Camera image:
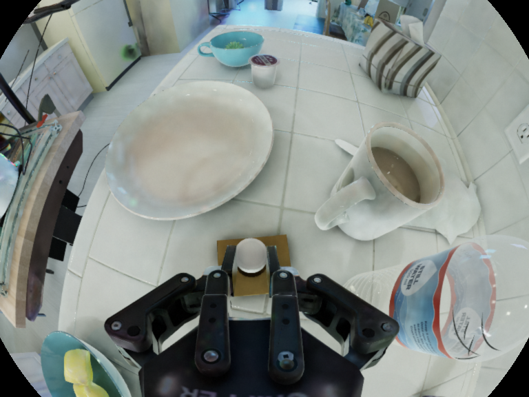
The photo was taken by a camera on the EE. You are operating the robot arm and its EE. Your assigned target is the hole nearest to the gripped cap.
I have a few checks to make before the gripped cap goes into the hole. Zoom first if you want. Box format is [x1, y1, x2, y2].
[200, 210, 300, 310]
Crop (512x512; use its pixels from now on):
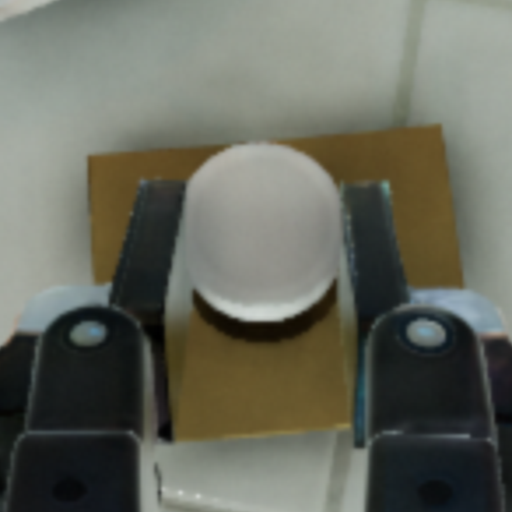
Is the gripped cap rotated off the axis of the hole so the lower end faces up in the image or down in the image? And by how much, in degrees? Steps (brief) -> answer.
Lower end at (261, 240)
10 mm back along its center line: (261, 226)
If it were straight, that would be at (259, 230)
The difference has a component of 4.0 px up in the image
At about 6.64 px/mm, that's 4.0 / 6.64 = 0.6 mm
Its upper end leans asin(0.6 / 10) = 3° that way, so its lower end points down in the image
Answer: 3° down
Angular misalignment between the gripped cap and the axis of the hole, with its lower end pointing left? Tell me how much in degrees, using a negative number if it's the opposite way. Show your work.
Lower end at (261, 240)
10 mm back along its center line: (261, 226)
If it were straight, that would be at (259, 230)
The difference has a component of 1.5 px right
At about 6.75 px/mm, that's 1.5 / 6.75 = 0.2 mm
Its upper end leans asin(0.2 / 10) = 1° that way, so its lower end points left
Answer: 1
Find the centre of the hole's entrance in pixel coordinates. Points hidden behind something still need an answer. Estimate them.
(262, 258)
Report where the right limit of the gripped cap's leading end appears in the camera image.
(343, 241)
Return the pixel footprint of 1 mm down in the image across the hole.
5.4
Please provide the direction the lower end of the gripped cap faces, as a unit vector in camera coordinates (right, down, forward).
[-0.06, 0.47, 0.88]
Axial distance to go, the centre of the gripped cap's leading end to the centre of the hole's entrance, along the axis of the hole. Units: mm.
Unclear from nearly end-on: roughly 23 to 43 mm. A side view would settle it.
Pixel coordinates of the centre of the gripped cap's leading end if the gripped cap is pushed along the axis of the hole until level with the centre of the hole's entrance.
(264, 261)
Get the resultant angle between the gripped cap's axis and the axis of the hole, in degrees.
4
